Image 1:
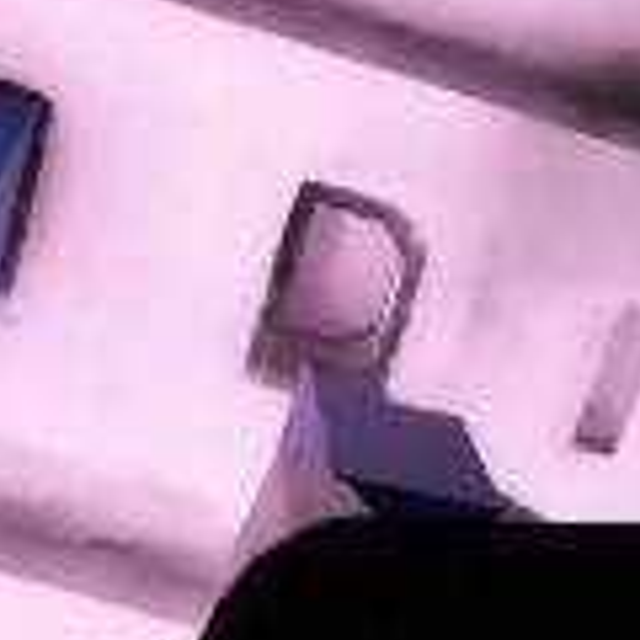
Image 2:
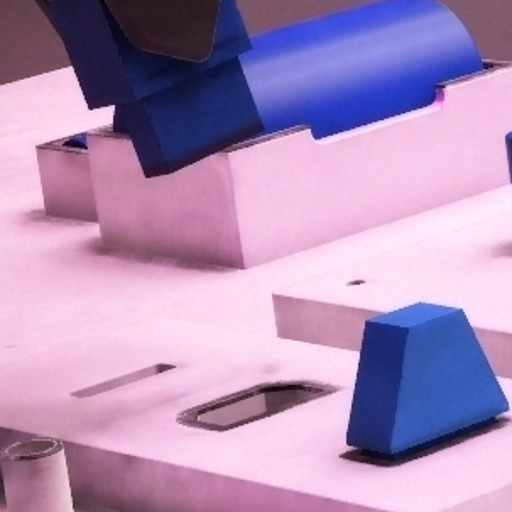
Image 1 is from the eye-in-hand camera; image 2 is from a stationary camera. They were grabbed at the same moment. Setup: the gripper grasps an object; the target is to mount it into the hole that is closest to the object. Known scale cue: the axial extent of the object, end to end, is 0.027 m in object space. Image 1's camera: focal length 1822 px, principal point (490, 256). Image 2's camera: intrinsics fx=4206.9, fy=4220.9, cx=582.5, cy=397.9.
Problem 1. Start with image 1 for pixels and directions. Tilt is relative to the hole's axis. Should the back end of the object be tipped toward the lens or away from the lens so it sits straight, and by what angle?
Away from the lens, 6°
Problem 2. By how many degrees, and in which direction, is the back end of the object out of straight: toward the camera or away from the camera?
6°, toward the camera
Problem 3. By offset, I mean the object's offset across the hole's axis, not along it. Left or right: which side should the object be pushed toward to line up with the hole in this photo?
left
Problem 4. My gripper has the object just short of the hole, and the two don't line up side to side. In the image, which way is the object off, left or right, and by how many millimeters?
Right, 2.4 mm
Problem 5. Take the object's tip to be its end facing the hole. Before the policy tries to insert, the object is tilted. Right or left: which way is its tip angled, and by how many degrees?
Left, 12 degrees
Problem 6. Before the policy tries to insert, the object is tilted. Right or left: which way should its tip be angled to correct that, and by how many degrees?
Right, 12 degrees
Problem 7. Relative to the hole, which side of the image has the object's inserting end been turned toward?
Left
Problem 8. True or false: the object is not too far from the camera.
True
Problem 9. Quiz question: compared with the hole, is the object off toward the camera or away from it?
Toward it
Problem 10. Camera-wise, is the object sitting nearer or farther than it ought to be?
nearer
